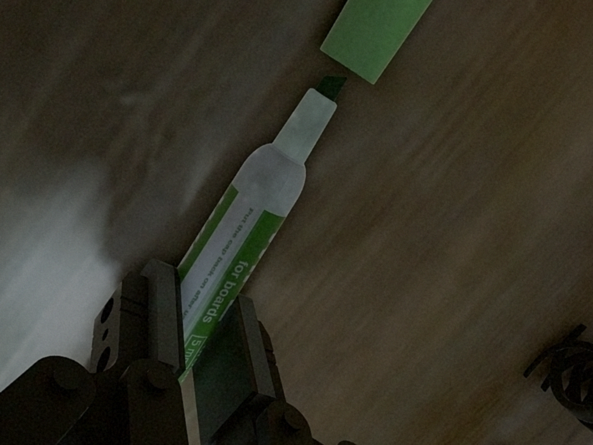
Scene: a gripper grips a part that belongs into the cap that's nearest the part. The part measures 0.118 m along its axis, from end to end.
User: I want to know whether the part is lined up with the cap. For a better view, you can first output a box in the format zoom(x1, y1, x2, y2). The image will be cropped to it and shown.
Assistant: zoom(260, 20, 430, 190)
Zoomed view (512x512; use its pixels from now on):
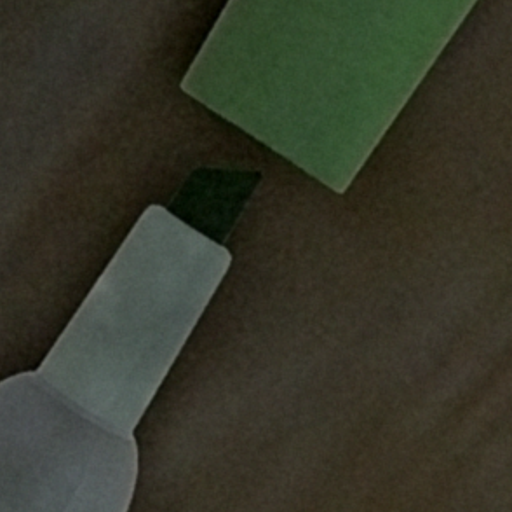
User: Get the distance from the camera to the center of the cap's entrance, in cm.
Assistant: 15.5 cm
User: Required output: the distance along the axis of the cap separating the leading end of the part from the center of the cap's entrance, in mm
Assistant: 2
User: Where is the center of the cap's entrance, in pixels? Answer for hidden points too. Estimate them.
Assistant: (260, 141)
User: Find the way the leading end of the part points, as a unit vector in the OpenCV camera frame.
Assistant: [0.53, -0.82, -0.22]
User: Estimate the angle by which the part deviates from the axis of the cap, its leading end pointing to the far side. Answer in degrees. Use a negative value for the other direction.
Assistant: 1.5
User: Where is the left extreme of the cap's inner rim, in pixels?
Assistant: (190, 94)
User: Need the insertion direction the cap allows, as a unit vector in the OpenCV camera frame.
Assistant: [0.53, -0.81, -0.24]
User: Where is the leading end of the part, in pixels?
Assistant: (247, 163)
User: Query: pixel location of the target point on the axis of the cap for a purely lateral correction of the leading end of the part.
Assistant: (247, 162)
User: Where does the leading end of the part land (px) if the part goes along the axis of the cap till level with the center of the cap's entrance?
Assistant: (261, 141)
